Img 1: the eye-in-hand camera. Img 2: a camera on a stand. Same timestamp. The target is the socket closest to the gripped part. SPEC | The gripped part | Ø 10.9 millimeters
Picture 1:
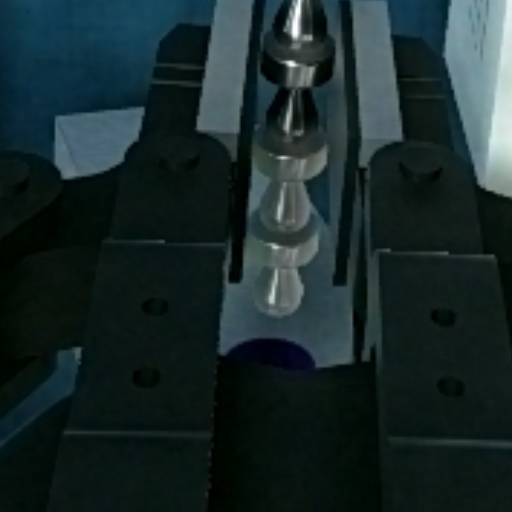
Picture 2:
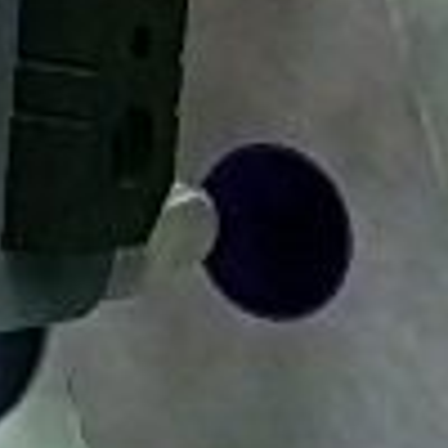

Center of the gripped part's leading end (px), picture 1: x=276, y=304
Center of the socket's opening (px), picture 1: x=268, y=365
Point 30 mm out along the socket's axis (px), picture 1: x=279, y=197
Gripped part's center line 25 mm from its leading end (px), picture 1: x=287, y=171
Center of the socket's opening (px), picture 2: x=272, y=232
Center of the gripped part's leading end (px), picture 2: x=187, y=221
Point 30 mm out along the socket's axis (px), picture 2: x=94, y=308
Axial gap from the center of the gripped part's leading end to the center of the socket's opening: 13.6 mm
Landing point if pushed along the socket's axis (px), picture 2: x=266, y=188
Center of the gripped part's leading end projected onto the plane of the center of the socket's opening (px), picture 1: x=271, y=380
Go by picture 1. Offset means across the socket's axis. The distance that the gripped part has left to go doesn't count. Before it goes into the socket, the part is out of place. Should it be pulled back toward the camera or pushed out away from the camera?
Pushed out
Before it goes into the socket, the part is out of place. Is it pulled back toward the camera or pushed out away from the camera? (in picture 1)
Pulled back
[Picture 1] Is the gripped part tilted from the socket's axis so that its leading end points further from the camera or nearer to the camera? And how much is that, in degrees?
7.8 degrees further
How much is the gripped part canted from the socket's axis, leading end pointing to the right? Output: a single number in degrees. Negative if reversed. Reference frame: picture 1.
-0.9
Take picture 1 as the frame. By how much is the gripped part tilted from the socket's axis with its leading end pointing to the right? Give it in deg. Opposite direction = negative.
-0.9
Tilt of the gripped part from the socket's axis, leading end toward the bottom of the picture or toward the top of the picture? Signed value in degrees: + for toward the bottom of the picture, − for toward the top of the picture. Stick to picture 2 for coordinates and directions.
7.3
